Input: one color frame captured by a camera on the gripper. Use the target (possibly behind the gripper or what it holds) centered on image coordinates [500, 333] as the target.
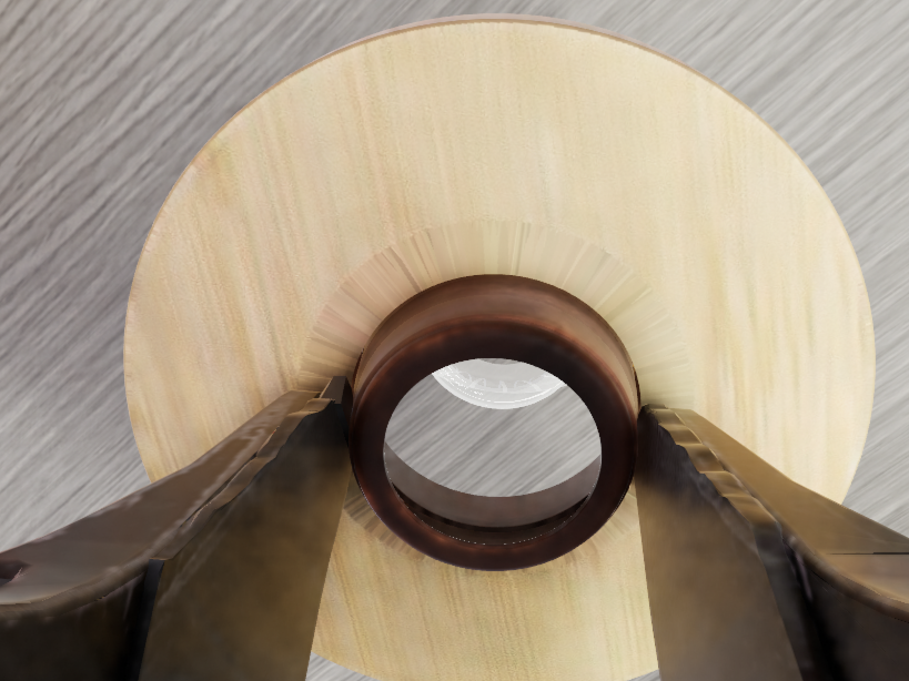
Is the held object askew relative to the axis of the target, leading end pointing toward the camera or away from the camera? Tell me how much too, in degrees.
Toward, 2 degrees

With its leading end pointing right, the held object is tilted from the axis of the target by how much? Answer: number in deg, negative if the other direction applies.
-1

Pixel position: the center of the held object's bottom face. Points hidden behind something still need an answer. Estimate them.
(496, 379)

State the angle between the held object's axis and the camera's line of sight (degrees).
25 degrees

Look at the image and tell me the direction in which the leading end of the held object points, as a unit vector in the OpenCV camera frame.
[0.03, -0.39, 0.92]

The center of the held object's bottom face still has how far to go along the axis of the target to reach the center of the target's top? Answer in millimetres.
23.3 mm

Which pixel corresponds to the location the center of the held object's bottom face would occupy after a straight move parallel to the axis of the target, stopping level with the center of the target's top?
(501, 333)
